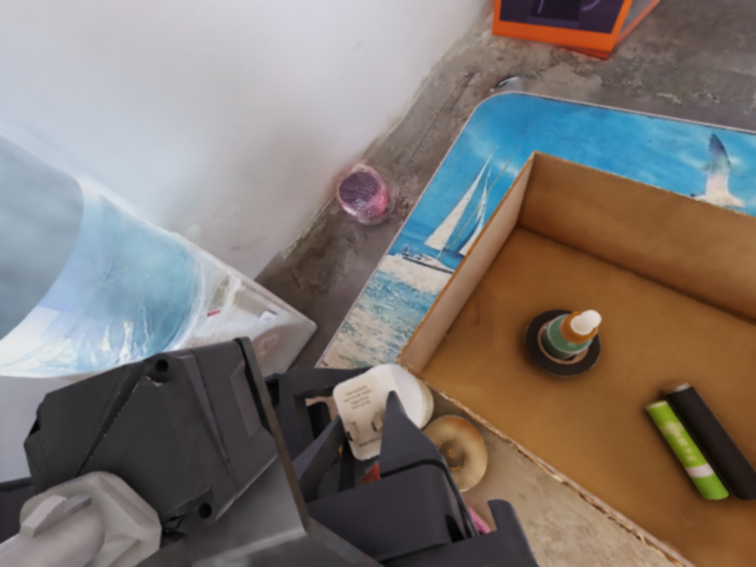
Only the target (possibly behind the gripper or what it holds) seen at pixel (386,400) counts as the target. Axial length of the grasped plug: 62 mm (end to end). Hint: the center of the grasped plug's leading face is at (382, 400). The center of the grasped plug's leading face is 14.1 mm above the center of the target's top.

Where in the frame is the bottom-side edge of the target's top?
(386, 440)
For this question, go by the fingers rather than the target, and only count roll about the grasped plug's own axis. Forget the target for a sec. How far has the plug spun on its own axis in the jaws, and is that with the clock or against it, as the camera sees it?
2 degrees against the clock
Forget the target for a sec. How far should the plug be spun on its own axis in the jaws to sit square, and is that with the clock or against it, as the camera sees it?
2 degrees with the clock
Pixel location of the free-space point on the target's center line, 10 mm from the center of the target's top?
(383, 400)
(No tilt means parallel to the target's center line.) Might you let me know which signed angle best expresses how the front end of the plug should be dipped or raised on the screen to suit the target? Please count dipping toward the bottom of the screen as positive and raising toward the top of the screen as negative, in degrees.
+10°
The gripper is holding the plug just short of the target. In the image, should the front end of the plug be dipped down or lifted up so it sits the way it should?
down
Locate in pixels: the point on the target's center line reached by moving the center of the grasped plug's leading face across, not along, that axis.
(381, 400)
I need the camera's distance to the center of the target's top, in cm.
23.6 cm
